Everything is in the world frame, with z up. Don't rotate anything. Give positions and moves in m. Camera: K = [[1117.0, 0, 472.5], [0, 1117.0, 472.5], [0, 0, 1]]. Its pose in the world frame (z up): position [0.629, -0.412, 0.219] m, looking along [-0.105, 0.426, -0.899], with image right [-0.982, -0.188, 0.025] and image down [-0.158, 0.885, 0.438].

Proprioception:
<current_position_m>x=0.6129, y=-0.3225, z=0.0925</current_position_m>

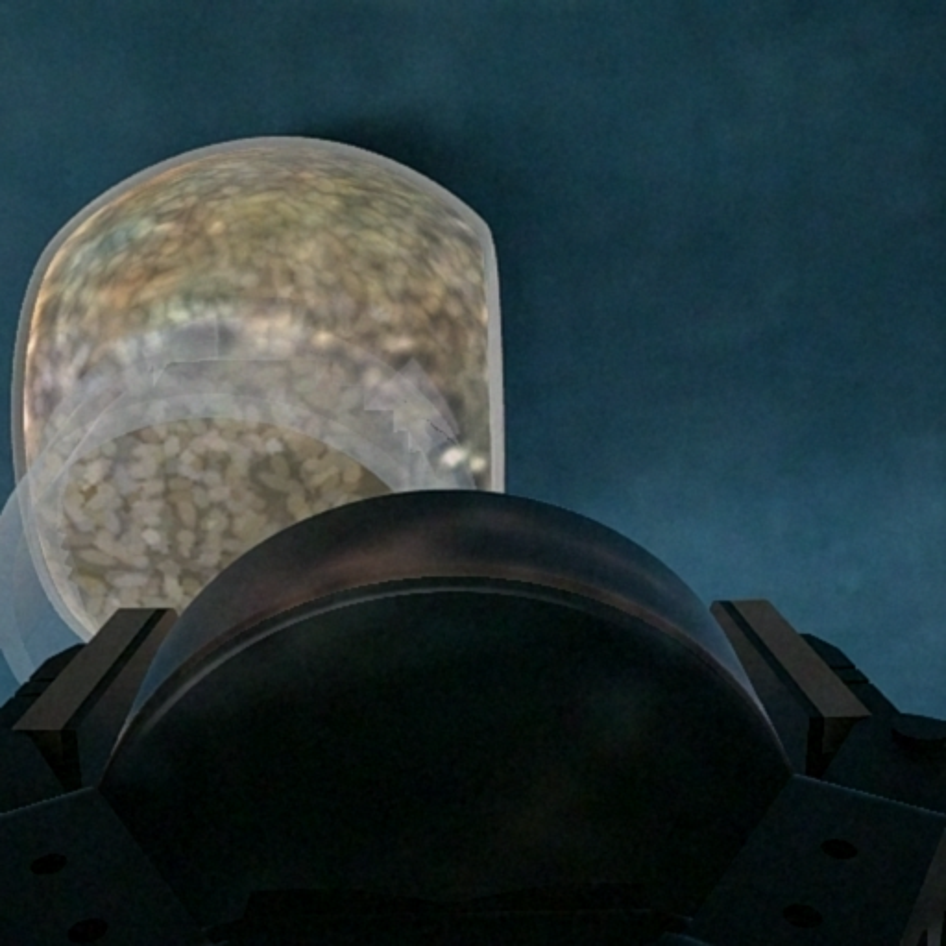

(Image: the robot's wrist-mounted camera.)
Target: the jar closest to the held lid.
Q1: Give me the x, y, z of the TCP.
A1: x=0.6129, y=-0.3225, z=0.0925
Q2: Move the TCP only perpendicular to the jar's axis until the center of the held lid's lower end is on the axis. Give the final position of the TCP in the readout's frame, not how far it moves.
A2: x=0.6399, y=-0.3198, z=0.0925
